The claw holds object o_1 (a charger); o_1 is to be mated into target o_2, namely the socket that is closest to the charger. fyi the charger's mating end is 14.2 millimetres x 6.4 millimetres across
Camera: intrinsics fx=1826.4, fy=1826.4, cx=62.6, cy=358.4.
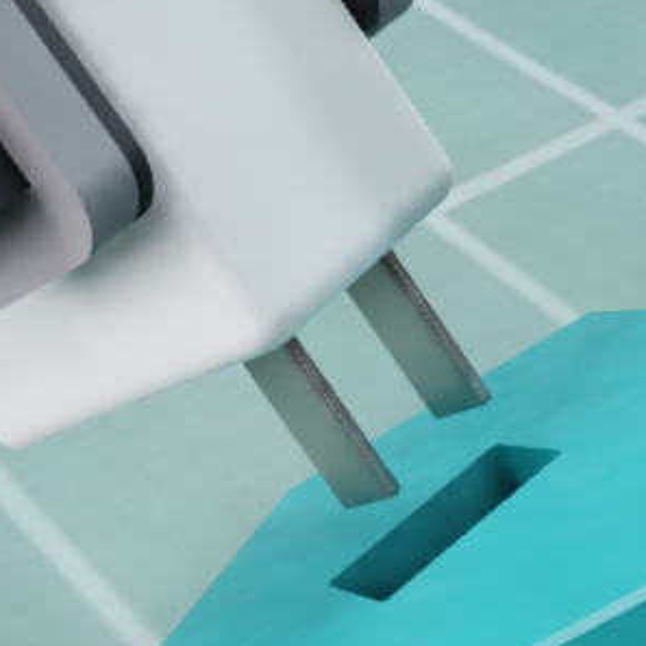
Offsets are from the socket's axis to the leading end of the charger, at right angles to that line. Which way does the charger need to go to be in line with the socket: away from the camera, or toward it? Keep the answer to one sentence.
It needs to go toward the camera.
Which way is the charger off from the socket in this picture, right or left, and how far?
Right, 1.5 mm
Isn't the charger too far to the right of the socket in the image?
Yes
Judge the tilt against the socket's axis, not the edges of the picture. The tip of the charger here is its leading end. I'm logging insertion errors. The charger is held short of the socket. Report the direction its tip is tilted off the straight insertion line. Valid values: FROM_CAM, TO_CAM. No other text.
TO_CAM
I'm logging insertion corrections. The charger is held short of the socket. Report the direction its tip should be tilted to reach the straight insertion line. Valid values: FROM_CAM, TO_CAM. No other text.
FROM_CAM
